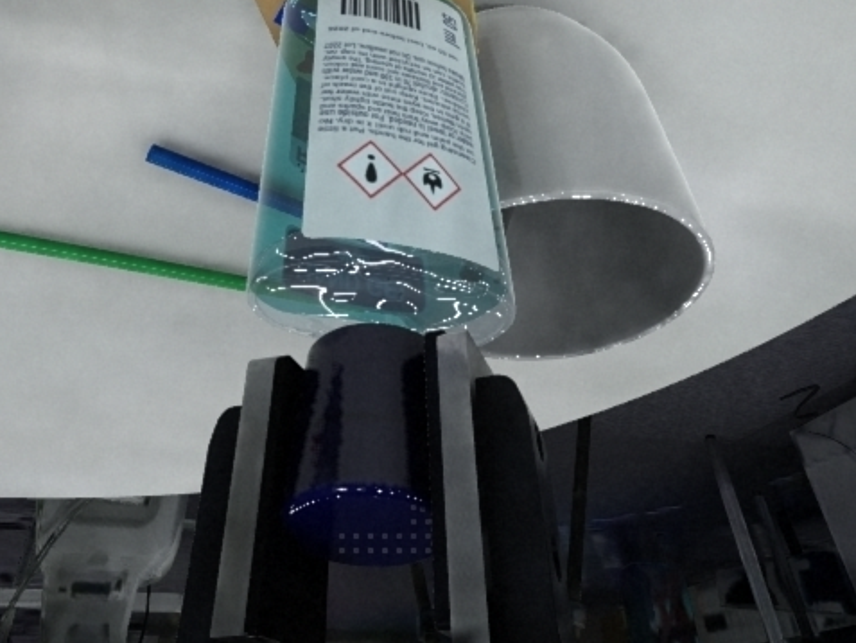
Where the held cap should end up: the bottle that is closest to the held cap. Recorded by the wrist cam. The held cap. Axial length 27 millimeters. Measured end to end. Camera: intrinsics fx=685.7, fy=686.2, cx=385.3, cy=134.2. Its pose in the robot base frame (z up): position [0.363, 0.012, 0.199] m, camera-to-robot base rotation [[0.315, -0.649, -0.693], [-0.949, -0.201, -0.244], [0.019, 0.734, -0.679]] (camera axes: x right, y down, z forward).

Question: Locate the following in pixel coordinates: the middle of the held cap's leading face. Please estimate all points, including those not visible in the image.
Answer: [376, 365]

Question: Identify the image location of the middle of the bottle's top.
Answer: [385, 333]

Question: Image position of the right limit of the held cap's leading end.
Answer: [447, 368]

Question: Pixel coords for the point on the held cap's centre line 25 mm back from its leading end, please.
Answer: [366, 521]

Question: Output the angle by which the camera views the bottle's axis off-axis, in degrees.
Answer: 63°

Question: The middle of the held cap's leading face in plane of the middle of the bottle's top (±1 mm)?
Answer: no

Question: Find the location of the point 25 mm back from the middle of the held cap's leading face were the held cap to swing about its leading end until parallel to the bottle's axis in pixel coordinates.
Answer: [378, 532]

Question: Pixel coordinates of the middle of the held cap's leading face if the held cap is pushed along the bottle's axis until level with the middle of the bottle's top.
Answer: [376, 332]

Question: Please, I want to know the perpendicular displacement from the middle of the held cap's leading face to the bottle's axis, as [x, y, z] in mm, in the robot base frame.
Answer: [0.1, -1.6, 0.0]

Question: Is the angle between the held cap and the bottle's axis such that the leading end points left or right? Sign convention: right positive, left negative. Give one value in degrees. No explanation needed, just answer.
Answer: 4

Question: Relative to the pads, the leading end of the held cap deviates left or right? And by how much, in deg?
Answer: 0°

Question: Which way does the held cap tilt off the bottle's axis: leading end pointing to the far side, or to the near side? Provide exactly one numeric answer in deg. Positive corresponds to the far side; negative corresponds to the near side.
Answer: 10

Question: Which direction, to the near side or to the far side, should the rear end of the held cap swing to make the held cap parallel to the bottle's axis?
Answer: far side

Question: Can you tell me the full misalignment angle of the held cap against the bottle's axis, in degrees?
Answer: 10°
